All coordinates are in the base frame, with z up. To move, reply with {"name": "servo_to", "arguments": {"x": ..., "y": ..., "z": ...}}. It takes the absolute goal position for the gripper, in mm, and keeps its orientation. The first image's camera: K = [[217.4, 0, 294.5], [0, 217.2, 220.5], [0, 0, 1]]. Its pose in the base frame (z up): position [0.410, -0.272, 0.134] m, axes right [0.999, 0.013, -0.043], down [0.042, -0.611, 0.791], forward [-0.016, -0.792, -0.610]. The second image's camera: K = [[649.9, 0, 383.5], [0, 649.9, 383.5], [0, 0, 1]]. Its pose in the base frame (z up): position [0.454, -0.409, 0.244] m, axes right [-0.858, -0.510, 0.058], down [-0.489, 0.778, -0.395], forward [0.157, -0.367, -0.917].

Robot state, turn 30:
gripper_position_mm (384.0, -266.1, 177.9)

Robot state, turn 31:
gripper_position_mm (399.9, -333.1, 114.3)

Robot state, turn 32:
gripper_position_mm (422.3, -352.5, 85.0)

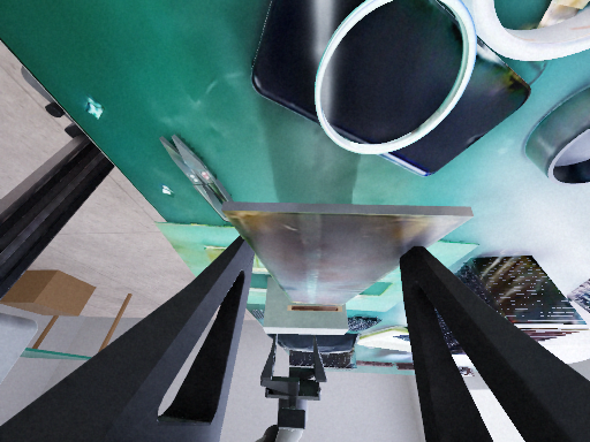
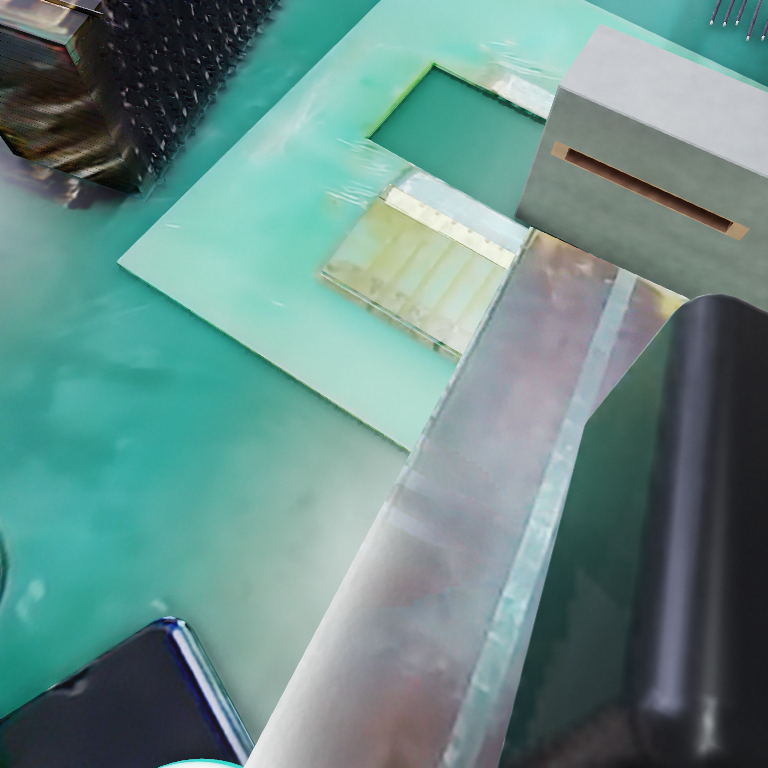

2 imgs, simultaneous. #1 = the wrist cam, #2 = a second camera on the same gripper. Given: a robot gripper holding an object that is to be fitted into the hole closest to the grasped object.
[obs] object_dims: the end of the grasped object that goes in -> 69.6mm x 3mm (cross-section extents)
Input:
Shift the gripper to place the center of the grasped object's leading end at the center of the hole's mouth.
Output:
{"name": "servo_to", "arguments": {"x": 424.4, "y": -401.4, "z": 78.5}}
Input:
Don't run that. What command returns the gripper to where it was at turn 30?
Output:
{"name": "servo_to", "arguments": {"x": 384.0, "y": -266.1, "z": 177.9}}
